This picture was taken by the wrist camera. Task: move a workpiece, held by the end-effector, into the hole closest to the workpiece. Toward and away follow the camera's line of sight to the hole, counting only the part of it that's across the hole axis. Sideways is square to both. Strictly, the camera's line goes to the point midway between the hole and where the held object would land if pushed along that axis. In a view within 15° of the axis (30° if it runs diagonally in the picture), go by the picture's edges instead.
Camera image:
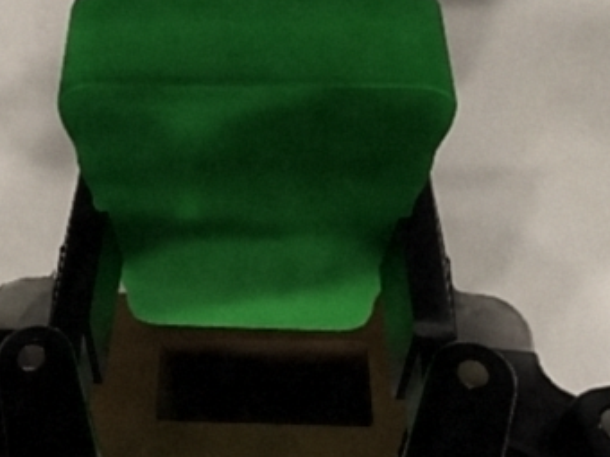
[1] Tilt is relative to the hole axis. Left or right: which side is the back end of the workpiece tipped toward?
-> Right
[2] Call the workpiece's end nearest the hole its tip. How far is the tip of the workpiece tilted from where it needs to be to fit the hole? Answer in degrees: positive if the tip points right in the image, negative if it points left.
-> -8.7°
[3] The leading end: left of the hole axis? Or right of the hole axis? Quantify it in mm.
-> Right, 8.2 mm
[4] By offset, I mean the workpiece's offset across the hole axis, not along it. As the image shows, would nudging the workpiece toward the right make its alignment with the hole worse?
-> Yes
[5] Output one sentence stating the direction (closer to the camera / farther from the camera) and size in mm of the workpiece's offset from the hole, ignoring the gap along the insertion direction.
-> The workpiece is 15.4 mm farther from the camera.
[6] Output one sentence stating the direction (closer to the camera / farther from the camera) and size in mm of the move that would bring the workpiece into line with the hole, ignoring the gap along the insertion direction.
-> Move it 15.4 mm closer to the camera.
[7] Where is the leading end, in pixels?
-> (248, 287)
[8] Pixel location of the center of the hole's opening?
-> (260, 380)
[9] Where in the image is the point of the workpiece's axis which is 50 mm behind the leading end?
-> (249, 196)
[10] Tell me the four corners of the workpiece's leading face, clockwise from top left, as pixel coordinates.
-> (152, 246), (346, 250), (350, 332), (146, 325)
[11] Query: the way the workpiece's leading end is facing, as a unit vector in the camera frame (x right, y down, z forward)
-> [0.09, 0.48, 0.87]
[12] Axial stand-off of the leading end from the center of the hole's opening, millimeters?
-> Can't tell exactly from nearly end-on: probably 4 to 28 mm. A side view would settle it.
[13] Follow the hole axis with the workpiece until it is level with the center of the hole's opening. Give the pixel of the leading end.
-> (261, 316)
